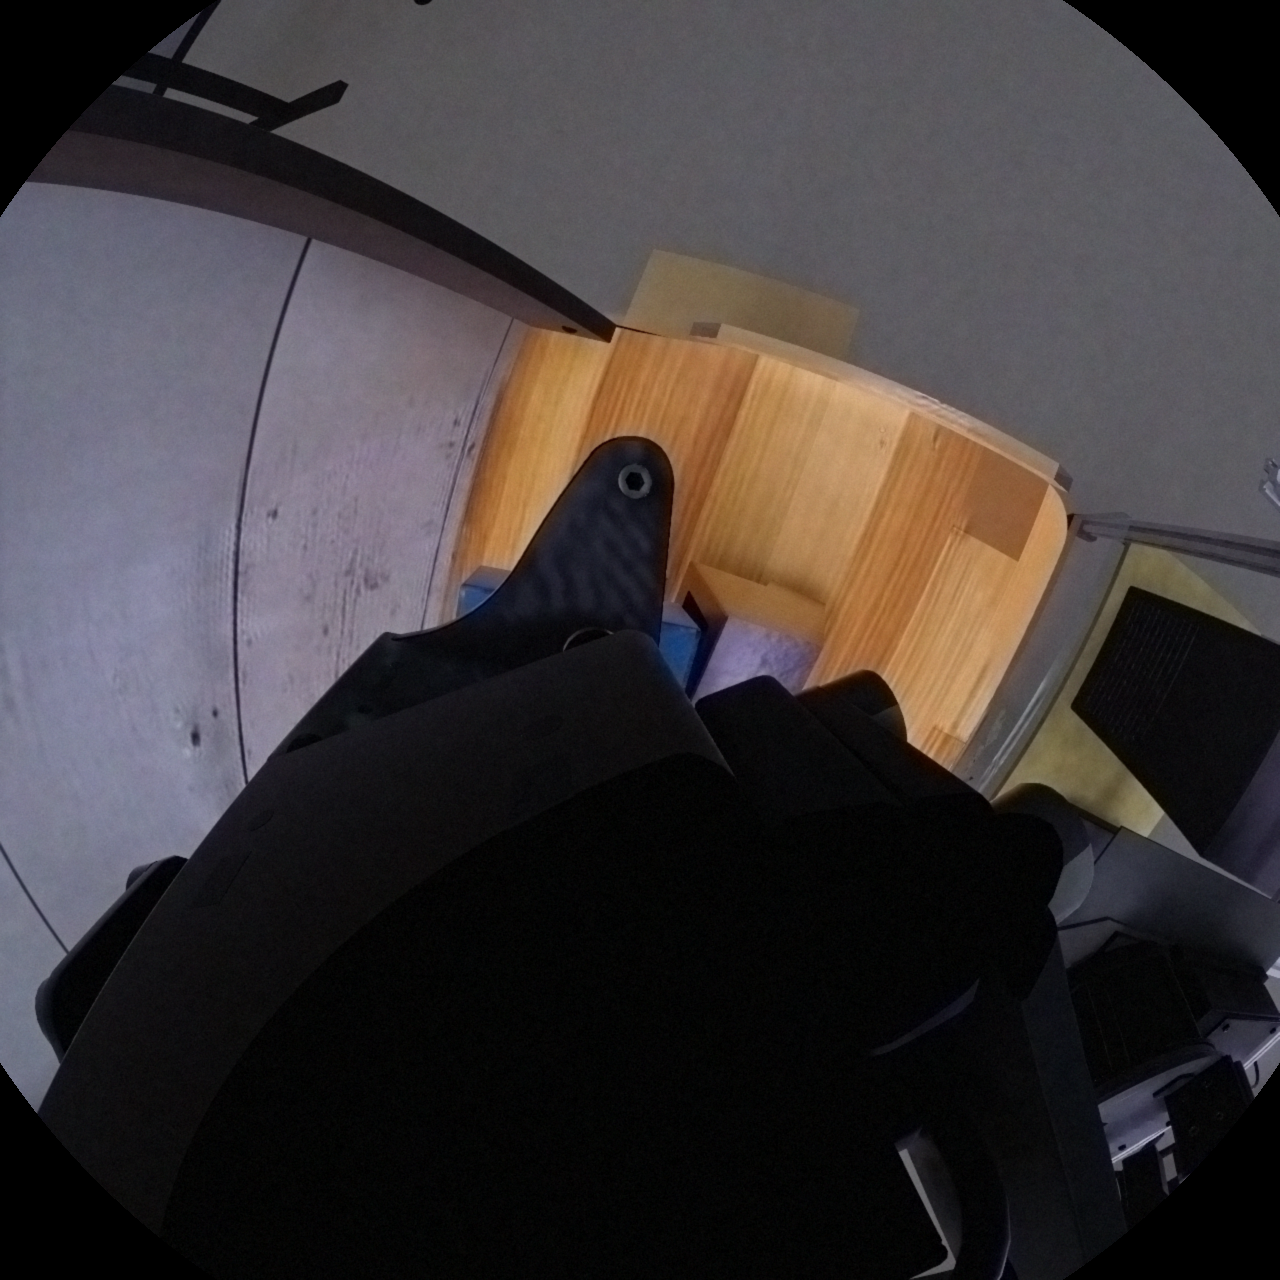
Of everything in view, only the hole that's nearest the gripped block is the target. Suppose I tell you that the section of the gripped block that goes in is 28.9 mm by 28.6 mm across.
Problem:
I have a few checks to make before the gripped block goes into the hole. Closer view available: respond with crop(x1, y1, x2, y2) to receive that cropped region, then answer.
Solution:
crop(580, 490, 880, 790)
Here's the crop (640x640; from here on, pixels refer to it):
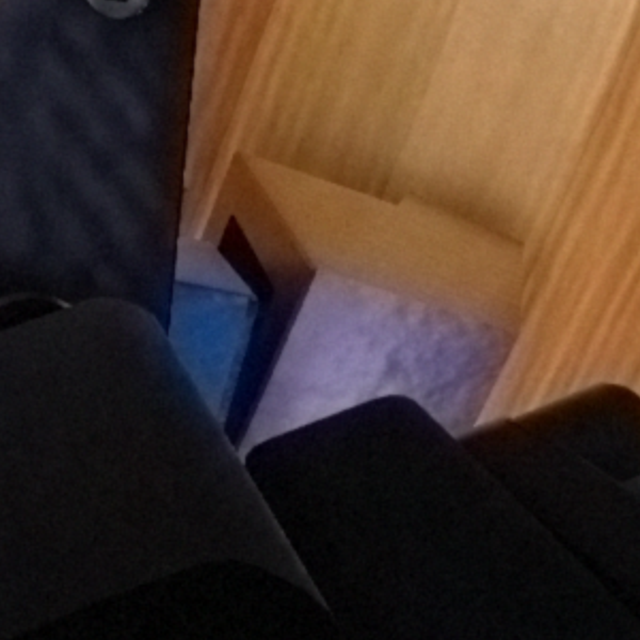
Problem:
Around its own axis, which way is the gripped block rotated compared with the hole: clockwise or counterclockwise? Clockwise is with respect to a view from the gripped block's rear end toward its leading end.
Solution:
Counterclockwise
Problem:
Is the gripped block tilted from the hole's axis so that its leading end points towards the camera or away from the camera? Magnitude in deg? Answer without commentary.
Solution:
1° towards
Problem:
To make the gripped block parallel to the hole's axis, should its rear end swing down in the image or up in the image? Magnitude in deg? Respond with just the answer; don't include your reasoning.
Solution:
5° up
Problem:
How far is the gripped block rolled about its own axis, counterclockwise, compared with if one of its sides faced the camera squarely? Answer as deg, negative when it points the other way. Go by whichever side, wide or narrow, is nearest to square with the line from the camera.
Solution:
-17
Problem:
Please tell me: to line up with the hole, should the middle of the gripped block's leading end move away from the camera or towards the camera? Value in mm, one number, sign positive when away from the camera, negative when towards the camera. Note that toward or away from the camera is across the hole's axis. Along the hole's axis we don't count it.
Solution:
11.0
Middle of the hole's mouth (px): (212, 343)
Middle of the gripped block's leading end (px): (210, 370)
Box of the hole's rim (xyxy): [162, 211, 276, 490]
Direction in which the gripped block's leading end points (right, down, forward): [0.96, 0.19, 0.20]
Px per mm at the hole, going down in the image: 7.0
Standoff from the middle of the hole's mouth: 2.7 mm
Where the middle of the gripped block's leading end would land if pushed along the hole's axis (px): (229, 375)
